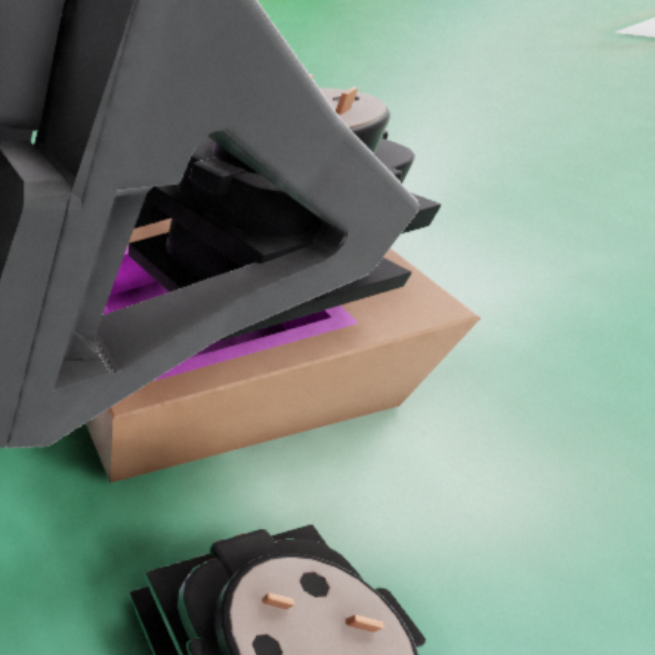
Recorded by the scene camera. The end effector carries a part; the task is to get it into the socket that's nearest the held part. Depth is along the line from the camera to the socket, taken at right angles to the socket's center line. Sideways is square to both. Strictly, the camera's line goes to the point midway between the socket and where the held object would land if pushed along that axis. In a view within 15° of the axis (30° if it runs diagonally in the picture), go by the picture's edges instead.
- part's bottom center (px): (250, 269)
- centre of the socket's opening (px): (193, 289)
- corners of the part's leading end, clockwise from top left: (126, 255), (270, 215), (404, 287), (222, 341)
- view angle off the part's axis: 60°
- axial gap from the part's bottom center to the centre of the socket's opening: 9 mm
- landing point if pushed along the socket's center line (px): (241, 297)
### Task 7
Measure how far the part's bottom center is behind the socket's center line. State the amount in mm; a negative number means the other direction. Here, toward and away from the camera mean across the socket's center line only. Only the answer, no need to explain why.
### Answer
-1
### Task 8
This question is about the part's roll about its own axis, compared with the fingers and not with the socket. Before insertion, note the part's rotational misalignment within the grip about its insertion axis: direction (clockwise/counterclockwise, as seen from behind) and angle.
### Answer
Counterclockwise, 6°
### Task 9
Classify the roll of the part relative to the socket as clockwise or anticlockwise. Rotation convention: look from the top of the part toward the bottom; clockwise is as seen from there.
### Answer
anticlockwise
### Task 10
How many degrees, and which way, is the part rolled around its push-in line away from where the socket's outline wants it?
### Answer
6° counterclockwise.
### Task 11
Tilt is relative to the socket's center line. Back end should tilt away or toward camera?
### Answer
toward
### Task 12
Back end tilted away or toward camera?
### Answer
away
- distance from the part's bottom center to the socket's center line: 12 mm
